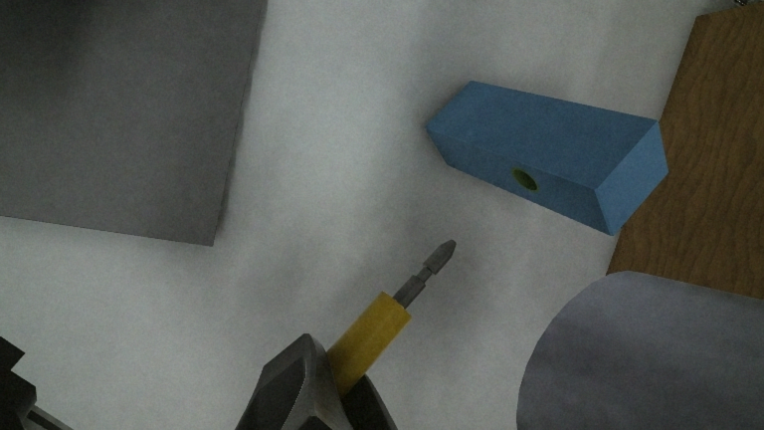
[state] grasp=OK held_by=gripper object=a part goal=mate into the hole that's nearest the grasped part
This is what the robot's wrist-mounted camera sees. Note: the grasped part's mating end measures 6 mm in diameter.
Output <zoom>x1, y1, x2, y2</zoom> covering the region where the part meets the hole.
<zoom>340, 130, 560, 350</zoom>
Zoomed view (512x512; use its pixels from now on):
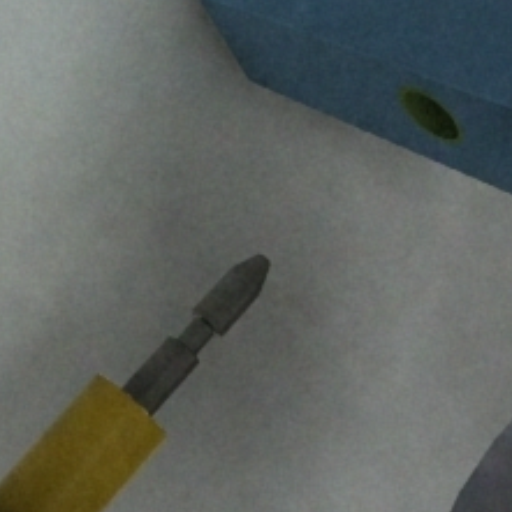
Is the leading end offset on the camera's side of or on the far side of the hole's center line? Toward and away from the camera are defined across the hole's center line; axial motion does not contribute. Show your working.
Leading end at [265, 258], hole at [430, 115]
Gap along the axis ≈ 31.5 mm
Pushed straight in, it lands at [402, 111]
Its miss has a component of 15.0 px away from the camera
Scale that way ≈ 2.59 px/mm
Offset = 15.0 / 2.59 = 5.8 mm
Answer: far side
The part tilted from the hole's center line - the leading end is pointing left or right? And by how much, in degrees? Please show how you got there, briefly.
Leading end at [265, 258]
30 mm back along its center line: [130, 408]
If it were straight, that would be at [127, 406]
The difference has a component of 4.3 px right
At about 7.0 px/mm, that's 4.3 / 7.0 = 0.6 mm
Its tail end leans asin(0.6 / 30) = 1° that way, so its leading end points left
Answer: left, 1°
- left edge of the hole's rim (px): [404, 93]
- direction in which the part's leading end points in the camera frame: [0.67, -0.71, 0.21]
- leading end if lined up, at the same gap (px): [289, 268]
